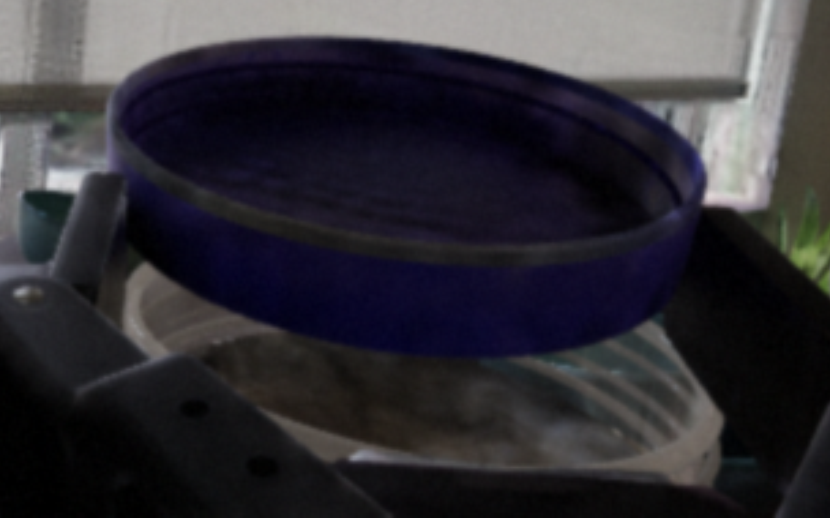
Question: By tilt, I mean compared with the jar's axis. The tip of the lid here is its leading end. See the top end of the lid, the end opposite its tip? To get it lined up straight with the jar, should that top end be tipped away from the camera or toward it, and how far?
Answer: Away from the camera, 9.1 degrees.
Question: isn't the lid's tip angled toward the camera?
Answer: no
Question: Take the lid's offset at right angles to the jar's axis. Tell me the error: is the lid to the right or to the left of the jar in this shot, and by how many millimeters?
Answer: To the left, 6.5 millimeters
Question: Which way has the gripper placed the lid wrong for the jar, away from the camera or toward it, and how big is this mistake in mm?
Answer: Away from the camera, 10.0 mm.
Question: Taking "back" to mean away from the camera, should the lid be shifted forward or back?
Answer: forward
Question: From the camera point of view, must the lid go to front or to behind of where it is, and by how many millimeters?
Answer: To front, 10.0 mm
